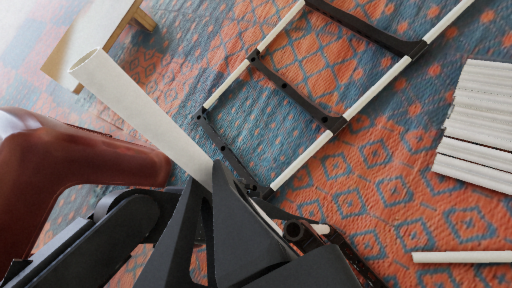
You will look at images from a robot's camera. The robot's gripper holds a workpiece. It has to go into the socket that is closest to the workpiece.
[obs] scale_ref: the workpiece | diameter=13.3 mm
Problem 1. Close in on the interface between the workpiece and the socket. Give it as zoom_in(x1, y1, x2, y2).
zoom_in(240, 188, 340, 288)
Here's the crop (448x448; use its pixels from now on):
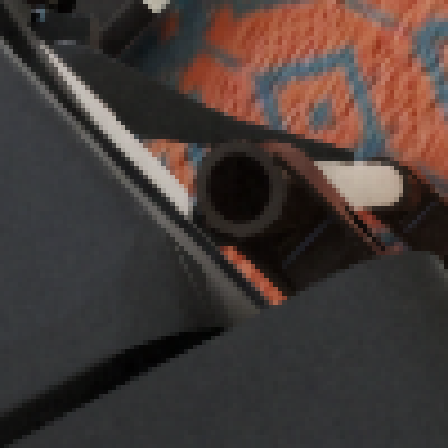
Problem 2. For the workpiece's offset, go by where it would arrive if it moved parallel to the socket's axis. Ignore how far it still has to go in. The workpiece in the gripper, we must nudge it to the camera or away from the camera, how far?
To the camera, 8.7 mm.
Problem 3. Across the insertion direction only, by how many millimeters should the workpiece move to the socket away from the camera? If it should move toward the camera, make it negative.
-8.7 mm
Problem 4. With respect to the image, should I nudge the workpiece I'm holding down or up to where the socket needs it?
up
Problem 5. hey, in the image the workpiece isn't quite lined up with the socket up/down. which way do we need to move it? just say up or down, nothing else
up
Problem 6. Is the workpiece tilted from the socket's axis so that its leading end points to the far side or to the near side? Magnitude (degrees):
Unclear from this view: somewhere between 52 deg to the near side and 6 deg to the far side. A closer look or another angle would help.
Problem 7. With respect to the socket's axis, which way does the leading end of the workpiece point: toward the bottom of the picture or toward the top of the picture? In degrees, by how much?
Unclear from this view: probably between 6 deg down and 64 deg down. I'd look again from closer, or from another side.
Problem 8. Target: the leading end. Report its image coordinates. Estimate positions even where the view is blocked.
(156, 210)
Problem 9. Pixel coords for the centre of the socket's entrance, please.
(238, 187)
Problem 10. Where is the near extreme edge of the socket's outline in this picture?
(271, 186)
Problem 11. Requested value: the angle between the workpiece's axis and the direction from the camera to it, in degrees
28 deg
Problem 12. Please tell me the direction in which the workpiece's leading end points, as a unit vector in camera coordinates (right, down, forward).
[0.42, 0.60, 0.68]
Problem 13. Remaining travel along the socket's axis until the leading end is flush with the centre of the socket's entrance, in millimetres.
Unclear at this size: roughly 22 to 47 mm. A closer look would settle it.
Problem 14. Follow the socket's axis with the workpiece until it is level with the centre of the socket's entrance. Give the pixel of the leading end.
(199, 208)
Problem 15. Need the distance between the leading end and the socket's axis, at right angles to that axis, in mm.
9.4 mm
